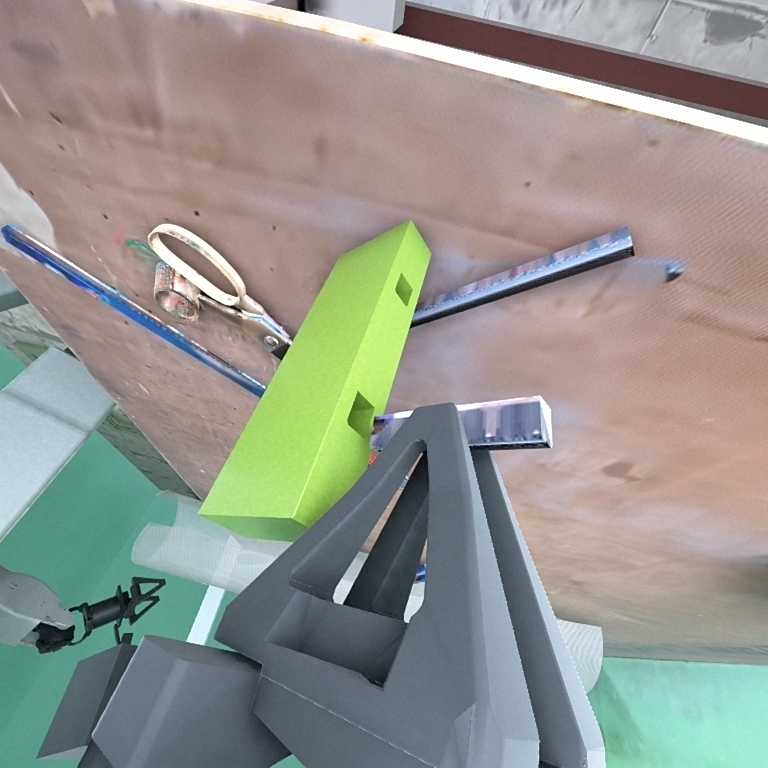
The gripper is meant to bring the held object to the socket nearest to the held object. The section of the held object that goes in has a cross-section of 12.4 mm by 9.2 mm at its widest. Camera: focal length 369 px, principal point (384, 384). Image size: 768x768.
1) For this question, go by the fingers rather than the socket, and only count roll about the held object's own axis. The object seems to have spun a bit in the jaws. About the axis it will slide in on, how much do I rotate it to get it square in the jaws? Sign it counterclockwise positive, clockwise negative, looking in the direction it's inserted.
-10°
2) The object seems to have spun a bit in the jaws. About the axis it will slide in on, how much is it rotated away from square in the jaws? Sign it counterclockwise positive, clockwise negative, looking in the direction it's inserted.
10°
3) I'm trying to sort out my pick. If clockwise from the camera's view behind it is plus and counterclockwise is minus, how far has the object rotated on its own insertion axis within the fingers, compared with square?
-10°
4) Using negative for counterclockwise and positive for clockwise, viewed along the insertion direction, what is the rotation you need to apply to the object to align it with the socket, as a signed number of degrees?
+12°
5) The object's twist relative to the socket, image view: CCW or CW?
CCW
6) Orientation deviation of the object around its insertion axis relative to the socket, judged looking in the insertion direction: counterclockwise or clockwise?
counterclockwise
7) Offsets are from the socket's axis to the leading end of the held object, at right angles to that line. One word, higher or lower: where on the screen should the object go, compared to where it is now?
higher
